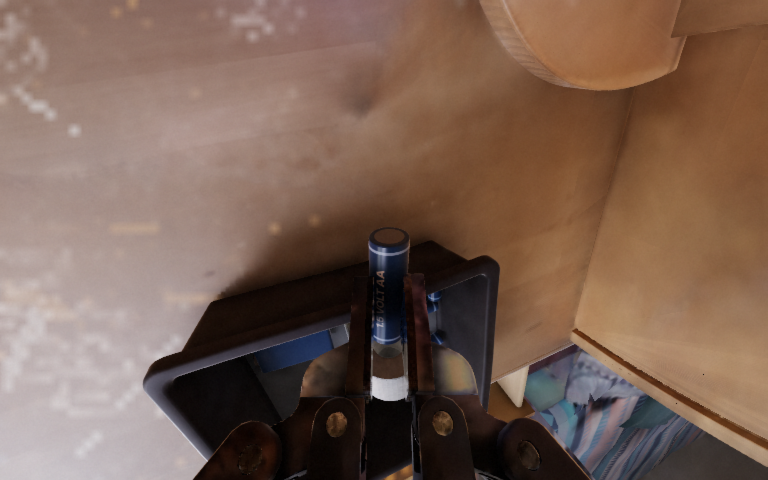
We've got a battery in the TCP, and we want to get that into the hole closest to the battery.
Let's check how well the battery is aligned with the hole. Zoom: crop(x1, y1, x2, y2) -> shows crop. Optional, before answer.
crop(300, 180, 490, 370)
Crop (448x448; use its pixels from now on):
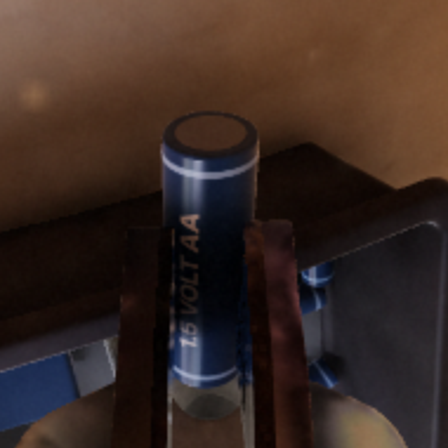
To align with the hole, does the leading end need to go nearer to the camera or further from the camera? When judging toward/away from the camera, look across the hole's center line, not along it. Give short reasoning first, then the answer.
Leading end at [203, 360], hole at [208, 380]
Gap along the axis ≈ 13.4 mm
Pushed straight in, it lands at [207, 394]
Its miss has a component of 14.0 px nearer to the camera
Scale that way ≈ 4.86 px/mm
Offset = 14.0 / 4.86 = 2.9 mm
Final answer: Further
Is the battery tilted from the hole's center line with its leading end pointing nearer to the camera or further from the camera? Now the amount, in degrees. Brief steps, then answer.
Leading end at [203, 360]
30 mm back along its center line: [205, 228]
If it were straight, that would be at [194, 262]
The difference has a component of 36.0 px further from the camera
At about 5.18 px/mm, that's 36.0 / 5.18 = 6.9 mm
Its rear end leans asin(6.9 / 30) = 13° that way, so its leading end points nearer to the camera
Final answer: 13 degrees nearer
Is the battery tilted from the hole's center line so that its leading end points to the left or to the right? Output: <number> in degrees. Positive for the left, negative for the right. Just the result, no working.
4
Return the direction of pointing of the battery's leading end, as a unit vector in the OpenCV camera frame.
[-0.01, 0.87, 0.50]
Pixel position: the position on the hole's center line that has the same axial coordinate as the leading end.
[205, 346]
